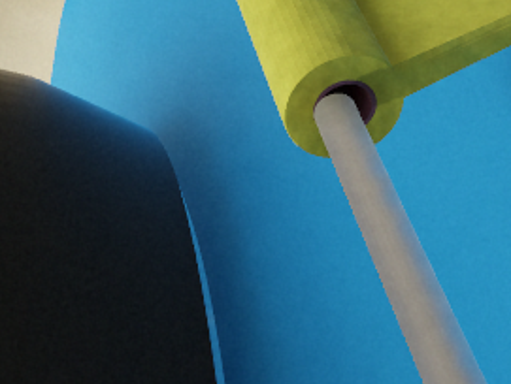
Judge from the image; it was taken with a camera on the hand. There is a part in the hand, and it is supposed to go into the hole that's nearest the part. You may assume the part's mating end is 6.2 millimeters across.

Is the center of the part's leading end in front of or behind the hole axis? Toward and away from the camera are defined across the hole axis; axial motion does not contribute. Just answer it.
In front

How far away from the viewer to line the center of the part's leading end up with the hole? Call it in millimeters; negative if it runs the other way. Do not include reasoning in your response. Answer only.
2
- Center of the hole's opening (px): (345, 108)
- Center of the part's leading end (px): (333, 109)
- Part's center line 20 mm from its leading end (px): (374, 202)
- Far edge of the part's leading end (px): (341, 125)
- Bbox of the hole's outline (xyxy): [317, 84, 372, 131]
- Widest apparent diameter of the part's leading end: 43 px
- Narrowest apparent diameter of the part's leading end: 34 px
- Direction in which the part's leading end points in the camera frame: [-0.27, -0.47, 0.84]
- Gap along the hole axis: 1 mm
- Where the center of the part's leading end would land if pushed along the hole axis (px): (331, 104)
